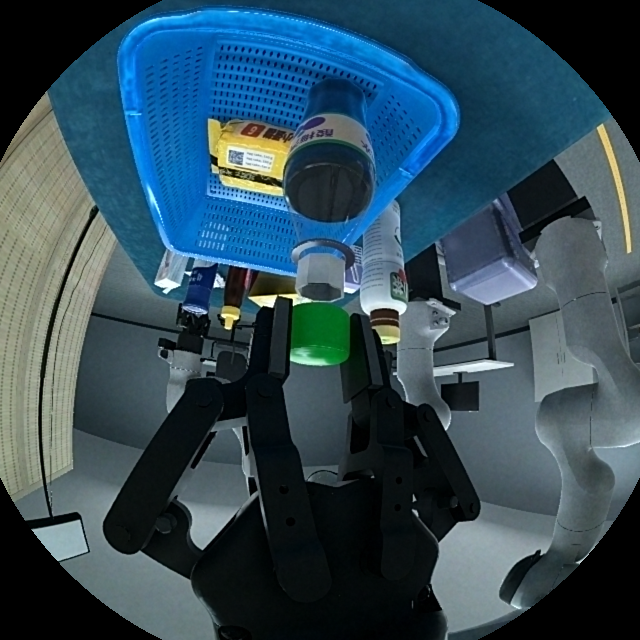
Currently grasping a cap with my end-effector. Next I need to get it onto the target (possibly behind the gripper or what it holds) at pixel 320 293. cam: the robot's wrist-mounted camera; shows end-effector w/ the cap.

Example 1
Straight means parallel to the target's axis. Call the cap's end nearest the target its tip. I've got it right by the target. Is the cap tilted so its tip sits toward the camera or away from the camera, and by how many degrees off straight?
Tip away from the camera, 9°

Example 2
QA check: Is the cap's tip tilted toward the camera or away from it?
The tip is tilted 9° away from the camera.
